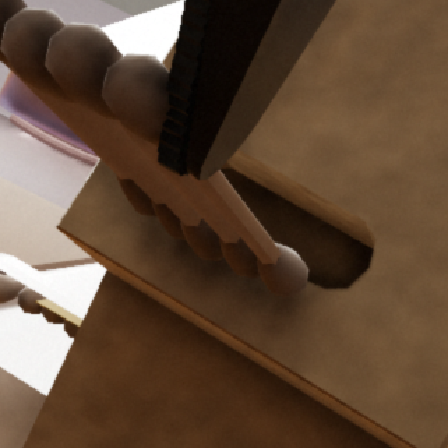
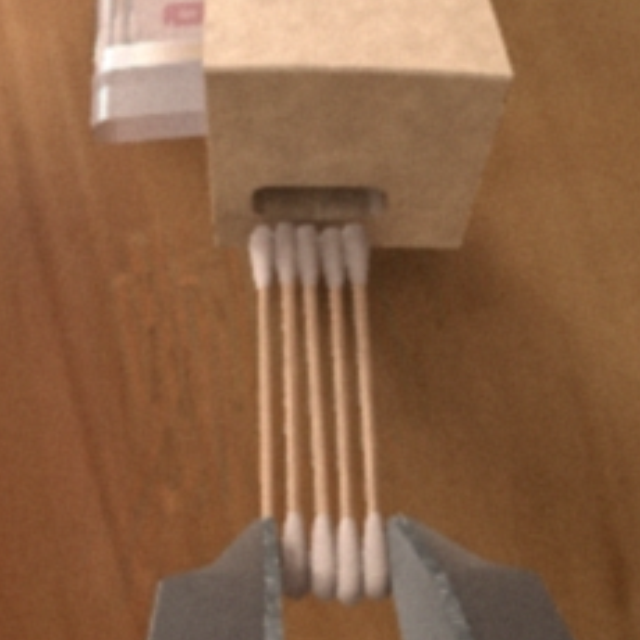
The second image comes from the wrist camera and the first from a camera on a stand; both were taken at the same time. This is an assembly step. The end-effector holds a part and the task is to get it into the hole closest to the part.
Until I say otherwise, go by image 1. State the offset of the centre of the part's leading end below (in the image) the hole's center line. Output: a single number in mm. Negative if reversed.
3.5
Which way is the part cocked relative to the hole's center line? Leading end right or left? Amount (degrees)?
Right, 1 degree
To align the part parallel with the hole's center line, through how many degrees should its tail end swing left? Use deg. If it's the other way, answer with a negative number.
-1
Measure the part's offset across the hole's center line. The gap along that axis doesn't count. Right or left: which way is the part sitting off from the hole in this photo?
left
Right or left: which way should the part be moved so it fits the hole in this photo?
right
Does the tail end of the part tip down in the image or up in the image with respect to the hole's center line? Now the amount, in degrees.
Down, 1 degree
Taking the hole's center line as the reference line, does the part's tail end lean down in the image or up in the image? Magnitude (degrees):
Down, 1 degree
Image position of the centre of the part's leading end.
x=223, y=245
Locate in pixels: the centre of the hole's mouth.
x=262, y=212
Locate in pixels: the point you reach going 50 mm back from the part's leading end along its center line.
x=100, y=109
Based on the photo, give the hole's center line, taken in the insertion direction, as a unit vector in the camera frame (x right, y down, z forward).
[0.23, 0.32, 0.92]
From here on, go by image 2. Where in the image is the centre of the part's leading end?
x=309, y=225
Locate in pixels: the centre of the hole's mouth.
x=319, y=203
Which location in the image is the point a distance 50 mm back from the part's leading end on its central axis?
x=321, y=481
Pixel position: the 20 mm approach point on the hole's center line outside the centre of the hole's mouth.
x=326, y=294
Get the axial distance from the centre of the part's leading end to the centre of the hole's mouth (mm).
1.0 mm
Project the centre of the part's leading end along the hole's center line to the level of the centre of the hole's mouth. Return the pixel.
x=309, y=221
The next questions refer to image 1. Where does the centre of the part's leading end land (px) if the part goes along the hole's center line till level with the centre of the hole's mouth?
x=225, y=247
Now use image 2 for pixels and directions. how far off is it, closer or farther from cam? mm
farther, 5.0 mm
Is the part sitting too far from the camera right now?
Yes
